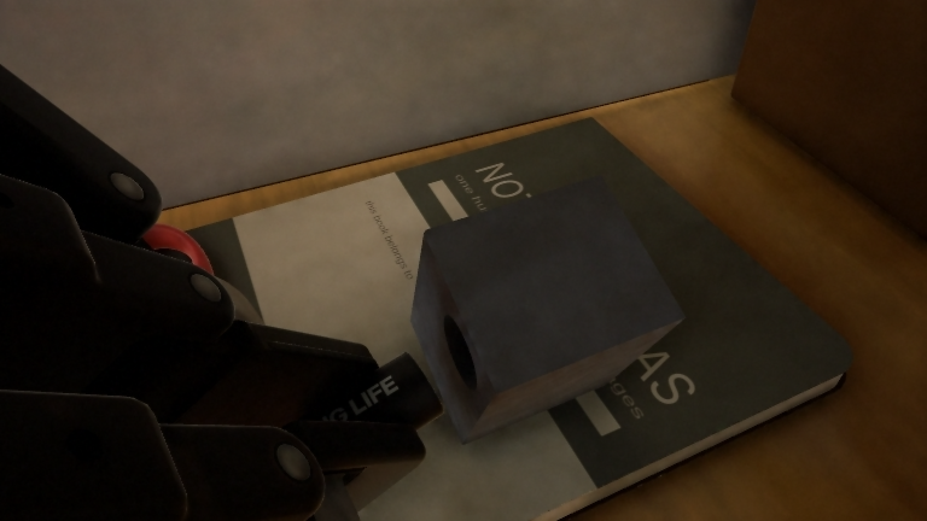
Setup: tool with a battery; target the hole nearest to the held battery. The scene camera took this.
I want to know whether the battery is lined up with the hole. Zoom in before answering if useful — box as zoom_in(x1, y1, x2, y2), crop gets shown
zoom_in(310, 290, 490, 470)
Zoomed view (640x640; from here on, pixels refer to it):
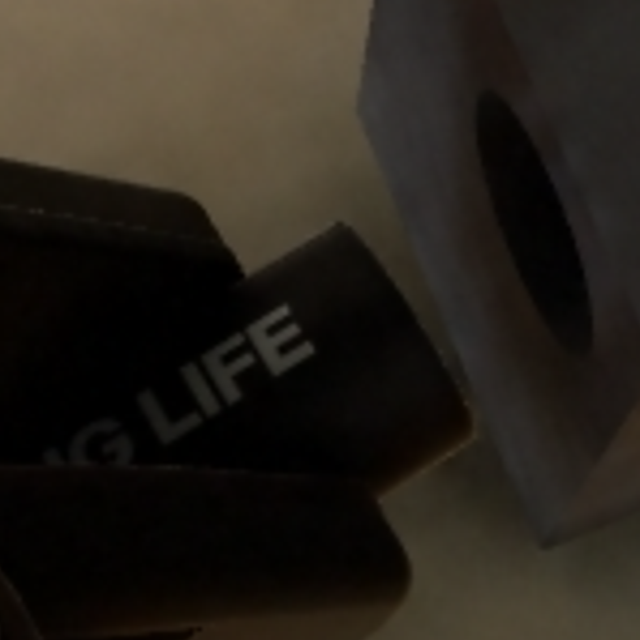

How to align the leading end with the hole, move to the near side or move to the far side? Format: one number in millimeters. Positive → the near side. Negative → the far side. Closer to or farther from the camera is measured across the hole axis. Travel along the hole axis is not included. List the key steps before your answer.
Leading end at (412, 323), hole at (531, 223)
Gap along the axis ≈ 7.0 mm
Pushed straight in, it lands at (528, 279)
Its miss has a component of 23.0 px to the far side
Scale that way ≈ 4.16 px/mm
Offset = 23.0 / 4.16 = 5.5 mm
Final answer: 5.5

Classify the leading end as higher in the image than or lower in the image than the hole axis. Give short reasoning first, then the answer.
Leading end at (412, 323), hole at (531, 223)
Gap along the axis ≈ 7.0 mm
Pushed straight in, it lands at (528, 279)
Its miss has a component of 50.7 px toward the bottom of the picture
Scale that way ≈ 18.35 px/mm
Offset = 50.7 / 18.35 = 2.8 mm
Final answer: lower

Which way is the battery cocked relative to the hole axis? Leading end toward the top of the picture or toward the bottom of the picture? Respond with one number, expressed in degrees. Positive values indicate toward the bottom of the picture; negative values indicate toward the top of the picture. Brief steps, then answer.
Leading end at (412, 323)
10 mm back along its center line: (255, 424)
If it were straight, that would be at (240, 390)
The difference has a component of 38.5 px toward the bottom of the picture
At about 18.7 px/mm, that's 38.5 / 18.7 = 2.1 mm
Its rear end leans asin(2.1 / 10) = 12° that way, so its leading end points toward the top of the picture
Final answer: -12

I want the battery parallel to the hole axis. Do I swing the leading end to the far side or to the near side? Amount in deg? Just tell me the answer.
6° to the far side

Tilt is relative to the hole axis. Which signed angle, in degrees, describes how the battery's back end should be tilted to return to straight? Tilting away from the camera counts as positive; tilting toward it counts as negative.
-6°

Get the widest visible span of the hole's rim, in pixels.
286

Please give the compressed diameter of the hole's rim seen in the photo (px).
66

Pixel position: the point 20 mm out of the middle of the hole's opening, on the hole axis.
(176, 357)

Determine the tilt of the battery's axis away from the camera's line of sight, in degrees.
86

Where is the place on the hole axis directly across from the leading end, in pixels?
(411, 269)

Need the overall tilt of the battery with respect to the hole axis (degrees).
13
